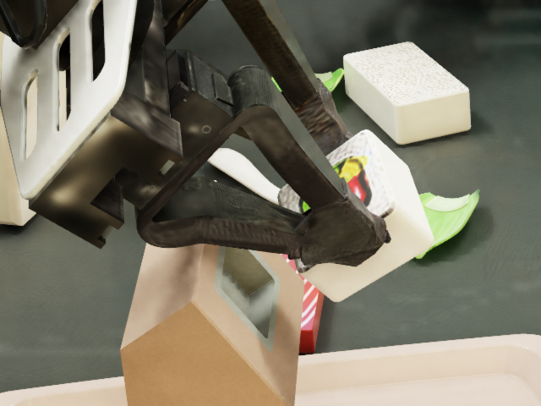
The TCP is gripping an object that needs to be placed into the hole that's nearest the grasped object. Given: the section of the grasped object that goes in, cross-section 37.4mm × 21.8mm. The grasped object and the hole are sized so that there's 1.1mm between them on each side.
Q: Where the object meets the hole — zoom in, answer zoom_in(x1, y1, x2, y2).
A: zoom_in(120, 86, 440, 406)
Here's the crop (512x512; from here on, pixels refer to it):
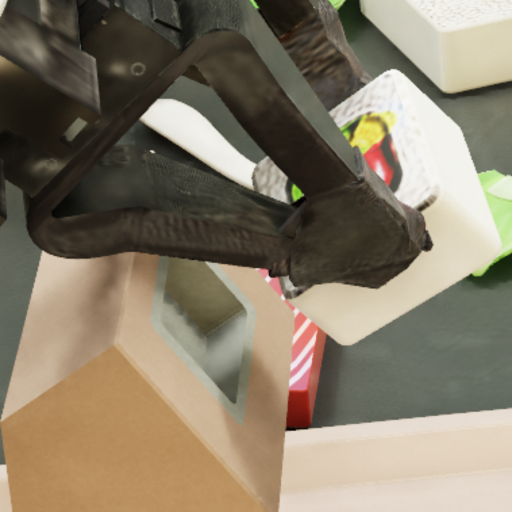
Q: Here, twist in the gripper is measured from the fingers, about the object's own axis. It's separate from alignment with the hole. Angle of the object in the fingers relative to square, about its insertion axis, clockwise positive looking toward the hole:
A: -10°
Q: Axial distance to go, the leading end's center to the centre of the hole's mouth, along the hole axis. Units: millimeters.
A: 23.2 mm
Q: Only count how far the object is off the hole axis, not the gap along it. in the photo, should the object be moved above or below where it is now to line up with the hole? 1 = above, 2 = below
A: 1
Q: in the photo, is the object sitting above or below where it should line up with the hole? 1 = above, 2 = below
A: 2
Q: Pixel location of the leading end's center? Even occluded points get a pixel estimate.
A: x=294, y=260
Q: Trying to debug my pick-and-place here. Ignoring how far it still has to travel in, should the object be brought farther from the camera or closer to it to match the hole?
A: Farther
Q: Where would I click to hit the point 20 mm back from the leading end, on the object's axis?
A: x=376, y=206
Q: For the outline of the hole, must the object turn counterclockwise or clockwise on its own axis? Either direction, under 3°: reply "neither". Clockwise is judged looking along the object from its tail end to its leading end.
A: clockwise
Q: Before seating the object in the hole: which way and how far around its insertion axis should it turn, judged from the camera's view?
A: clockwise 23°
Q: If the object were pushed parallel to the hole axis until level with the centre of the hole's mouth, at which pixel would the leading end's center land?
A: x=201, y=322
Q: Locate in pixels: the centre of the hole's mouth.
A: x=204, y=315
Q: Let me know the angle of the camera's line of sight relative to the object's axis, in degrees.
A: 72
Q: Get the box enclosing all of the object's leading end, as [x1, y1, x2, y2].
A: [245, 169, 343, 352]
